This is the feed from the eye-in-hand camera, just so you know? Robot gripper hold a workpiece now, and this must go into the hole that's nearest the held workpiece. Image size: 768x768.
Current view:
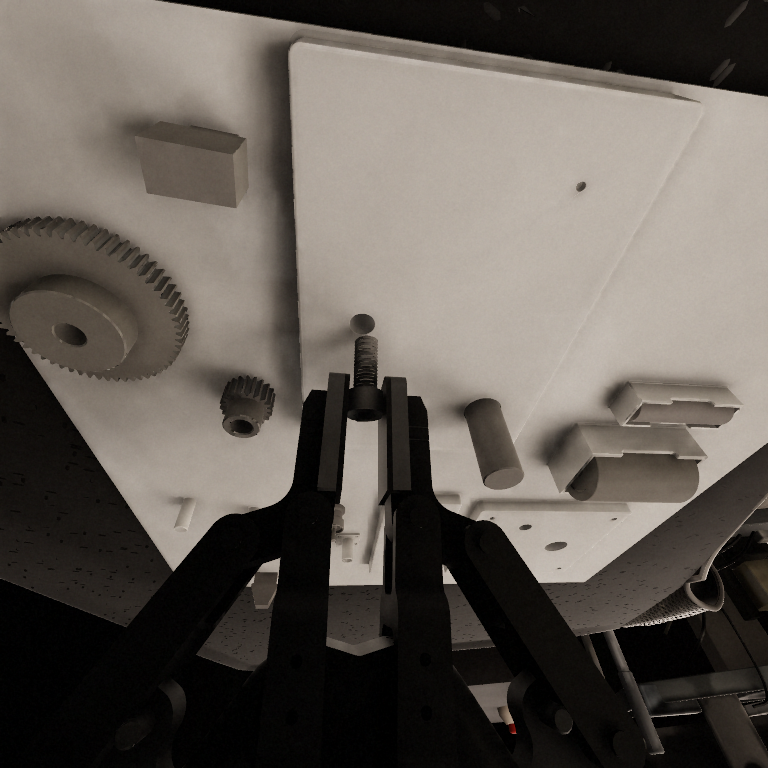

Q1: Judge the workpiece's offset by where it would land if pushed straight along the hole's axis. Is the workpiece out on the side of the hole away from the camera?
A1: Yes
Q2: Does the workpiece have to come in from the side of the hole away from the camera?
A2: Yes
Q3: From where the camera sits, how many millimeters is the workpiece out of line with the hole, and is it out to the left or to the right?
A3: 1.4 mm, to the right
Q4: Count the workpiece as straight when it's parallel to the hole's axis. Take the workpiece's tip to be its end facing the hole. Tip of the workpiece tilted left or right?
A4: Right
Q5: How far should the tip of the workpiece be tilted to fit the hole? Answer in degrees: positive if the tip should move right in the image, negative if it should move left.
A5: -3°
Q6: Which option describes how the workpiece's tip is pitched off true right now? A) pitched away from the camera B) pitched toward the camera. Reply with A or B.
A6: B
